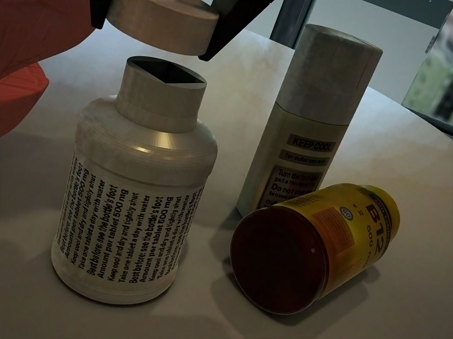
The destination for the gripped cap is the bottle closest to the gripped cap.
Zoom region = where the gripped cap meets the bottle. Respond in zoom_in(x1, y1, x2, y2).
zoom_in(50, 0, 230, 180)
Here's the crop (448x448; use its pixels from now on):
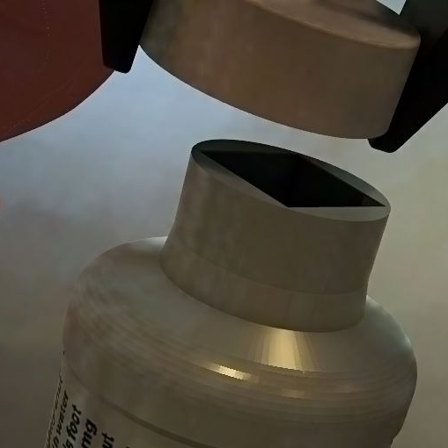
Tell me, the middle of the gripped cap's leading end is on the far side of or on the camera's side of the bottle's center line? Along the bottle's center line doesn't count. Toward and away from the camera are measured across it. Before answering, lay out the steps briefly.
Bottom at (266,79), bottle at (293,178)
Gap along the axis ≈ 11.6 mm
Pushed straight on, it lands at (248,151)
Its miss has a component of 12.9 px away from the camera
Scale that way ≈ 1.77 px/mm
Offset = 12.9 / 1.77 = 7.3 mm
So: far side
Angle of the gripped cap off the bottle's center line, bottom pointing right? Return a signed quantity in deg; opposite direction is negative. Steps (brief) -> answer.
Bottom at (266,79)
10 mm back along its center line: (287,16)
If it were straight, that would be at (283,14)
The difference has a component of 4.0 px right
At about 6.89 px/mm, that's 4.0 / 6.89 = 0.6 mm
Its back end leans asin(0.6 / 10) = 3° that way, so its bottom points left
So: -3
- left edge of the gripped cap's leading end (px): (139,31)
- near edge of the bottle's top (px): (287,209)
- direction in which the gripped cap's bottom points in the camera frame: [-0.37, 0.81, 0.45]
